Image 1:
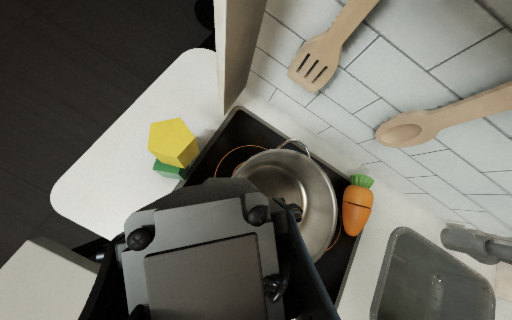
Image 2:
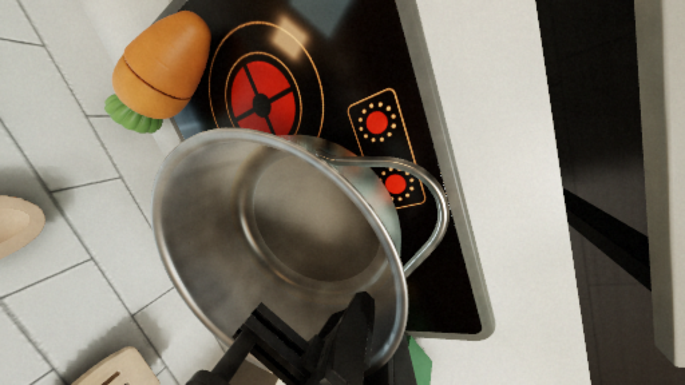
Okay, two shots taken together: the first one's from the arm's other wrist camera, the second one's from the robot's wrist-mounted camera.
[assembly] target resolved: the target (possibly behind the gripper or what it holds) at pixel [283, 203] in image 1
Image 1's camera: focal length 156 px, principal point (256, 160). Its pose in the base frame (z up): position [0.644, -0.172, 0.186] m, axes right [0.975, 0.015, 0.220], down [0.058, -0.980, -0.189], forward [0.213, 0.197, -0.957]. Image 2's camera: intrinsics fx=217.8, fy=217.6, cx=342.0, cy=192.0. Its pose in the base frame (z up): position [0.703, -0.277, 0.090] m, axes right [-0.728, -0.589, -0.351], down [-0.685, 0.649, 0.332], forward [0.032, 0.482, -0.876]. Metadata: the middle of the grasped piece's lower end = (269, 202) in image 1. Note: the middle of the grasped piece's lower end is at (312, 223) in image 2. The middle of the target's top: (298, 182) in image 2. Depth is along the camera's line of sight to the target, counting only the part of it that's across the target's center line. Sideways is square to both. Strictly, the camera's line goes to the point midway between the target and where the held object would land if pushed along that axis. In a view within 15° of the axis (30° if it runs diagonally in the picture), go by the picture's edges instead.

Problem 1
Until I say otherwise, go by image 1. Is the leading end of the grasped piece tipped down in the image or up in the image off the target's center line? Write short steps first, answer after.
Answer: Leading end at (269, 202)
10 mm back along its center line: (271, 203)
If it were straight, that would be at (271, 203)
The difference has a component of 0.3 px down in the image
At about 0.82 px/mm, that's 0.3 / 0.82 = 0.4 mm
Its tail end leans asin(0.4 / 10) = 2° that way, so its leading end points up in the image
Answer: up
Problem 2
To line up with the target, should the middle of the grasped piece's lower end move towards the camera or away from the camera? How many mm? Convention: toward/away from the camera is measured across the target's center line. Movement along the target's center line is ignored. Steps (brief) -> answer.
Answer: Image 1: leading end at (269, 202), target at (283, 203)
Image 2: leading end at (312, 223), target at (298, 182)
Let g be the gap along the axis, d the offset away from image 1's camera, and s the offset downward in image 1
s ≈ 2.7 mm
In image 1 it looks -17.9 mm out along the axis: 0.38 g + 0.92 d - 0.01 s = -17.9
In image 2 it looks 5.6 mm out along the axis: 0.6 g + 0.12 d - 0.79 s = 5.6
Solving: g = 18.3 mm, d = -27.0 mm
Answer: away, 27.0 mm
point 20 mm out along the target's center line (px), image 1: (288, 204)
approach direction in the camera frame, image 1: [-0.22, 0.19, 0.96]
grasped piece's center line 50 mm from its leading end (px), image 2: (260, 275)
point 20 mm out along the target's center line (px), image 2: (282, 192)
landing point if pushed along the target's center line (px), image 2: (324, 211)
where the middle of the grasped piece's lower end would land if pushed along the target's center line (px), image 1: (265, 201)
